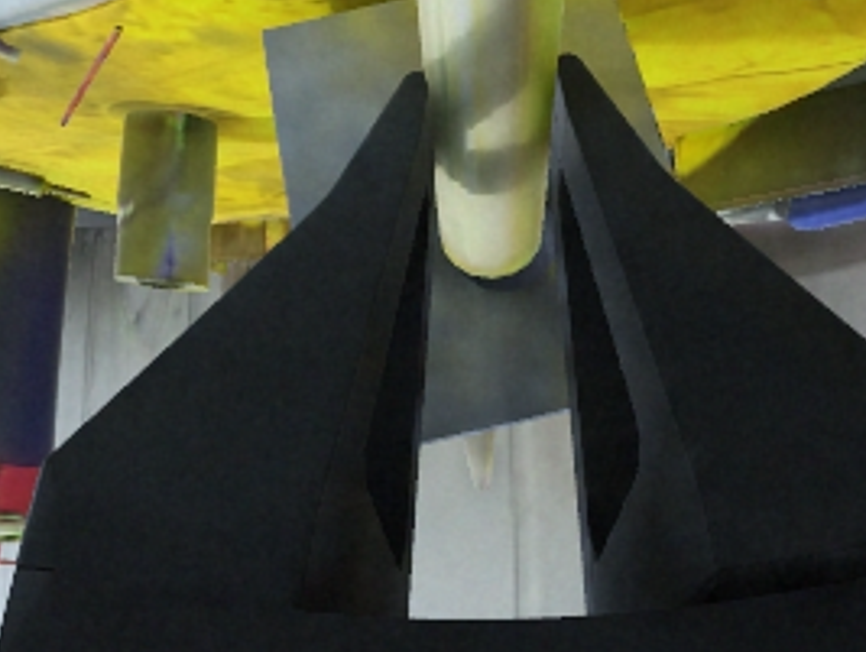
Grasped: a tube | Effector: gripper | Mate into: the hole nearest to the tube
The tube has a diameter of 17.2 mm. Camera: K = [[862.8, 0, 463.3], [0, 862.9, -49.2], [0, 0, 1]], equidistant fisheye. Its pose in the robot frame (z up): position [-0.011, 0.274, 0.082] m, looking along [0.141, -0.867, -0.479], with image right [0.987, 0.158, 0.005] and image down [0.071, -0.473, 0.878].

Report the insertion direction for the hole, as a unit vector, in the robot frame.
[0.20, -0.98, 0.00]
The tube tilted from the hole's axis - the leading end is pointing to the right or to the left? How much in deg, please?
Left, 1 deg
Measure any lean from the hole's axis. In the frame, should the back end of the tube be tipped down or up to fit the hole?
down
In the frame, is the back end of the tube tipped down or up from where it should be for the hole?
up
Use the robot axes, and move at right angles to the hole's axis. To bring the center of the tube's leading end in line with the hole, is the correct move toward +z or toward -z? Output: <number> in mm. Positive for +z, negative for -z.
0.1
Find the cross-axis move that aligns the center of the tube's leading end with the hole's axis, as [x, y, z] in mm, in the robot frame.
[2.1, 0.4, 0.1]
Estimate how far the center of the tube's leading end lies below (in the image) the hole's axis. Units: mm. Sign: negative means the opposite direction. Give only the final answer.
-0.1
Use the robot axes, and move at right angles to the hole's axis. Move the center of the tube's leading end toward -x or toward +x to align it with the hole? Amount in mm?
+x, 2.1 mm
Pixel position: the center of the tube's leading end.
(491, 234)
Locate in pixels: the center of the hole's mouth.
(503, 238)
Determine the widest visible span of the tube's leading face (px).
102 px
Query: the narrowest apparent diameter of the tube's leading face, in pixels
87 px
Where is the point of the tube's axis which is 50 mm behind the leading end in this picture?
(491, 48)
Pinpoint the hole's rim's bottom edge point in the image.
(504, 292)
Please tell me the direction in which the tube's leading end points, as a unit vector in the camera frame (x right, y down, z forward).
[0.02, 0.73, 0.69]
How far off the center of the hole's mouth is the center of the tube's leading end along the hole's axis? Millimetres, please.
Hard to tell when looking along the axis: probably 0 to 7 mm. A look from the side would settle it.
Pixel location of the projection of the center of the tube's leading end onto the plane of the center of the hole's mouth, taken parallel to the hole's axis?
(491, 238)
